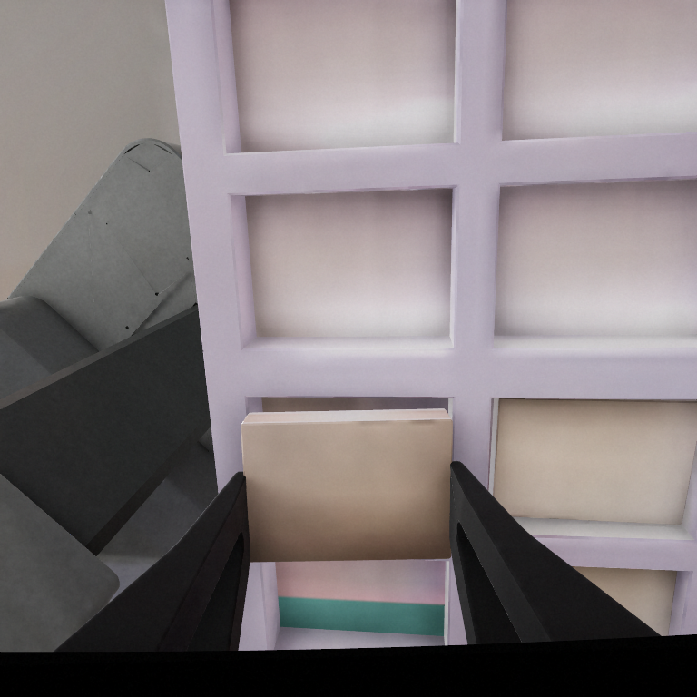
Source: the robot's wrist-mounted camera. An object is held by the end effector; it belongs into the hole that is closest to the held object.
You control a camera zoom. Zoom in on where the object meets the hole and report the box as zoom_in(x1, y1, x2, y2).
zoom_in(190, 307, 580, 697)
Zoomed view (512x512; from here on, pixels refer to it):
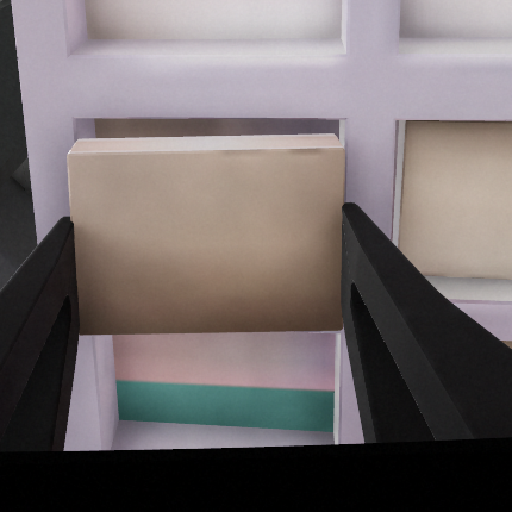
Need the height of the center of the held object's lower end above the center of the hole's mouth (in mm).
5.5
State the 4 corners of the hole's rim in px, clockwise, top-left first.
(73, 117), (346, 119), (342, 297), (89, 288)
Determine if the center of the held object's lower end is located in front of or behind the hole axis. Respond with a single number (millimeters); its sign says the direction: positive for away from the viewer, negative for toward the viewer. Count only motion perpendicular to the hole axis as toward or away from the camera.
+0.3
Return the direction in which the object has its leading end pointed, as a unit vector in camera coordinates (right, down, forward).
[0.01, -0.17, 0.99]
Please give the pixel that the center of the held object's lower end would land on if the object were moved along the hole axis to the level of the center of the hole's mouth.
(210, 210)
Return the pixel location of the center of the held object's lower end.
(208, 223)
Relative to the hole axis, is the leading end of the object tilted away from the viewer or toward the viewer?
away
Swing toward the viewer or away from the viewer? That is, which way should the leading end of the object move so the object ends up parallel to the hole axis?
toward
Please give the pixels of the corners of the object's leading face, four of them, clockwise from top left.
(76, 138), (335, 133), (334, 304), (86, 309)
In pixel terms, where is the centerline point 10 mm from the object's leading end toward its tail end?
(207, 244)
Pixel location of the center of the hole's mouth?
(210, 208)
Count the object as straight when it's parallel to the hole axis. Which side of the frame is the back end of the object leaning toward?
Right
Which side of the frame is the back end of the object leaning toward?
Right
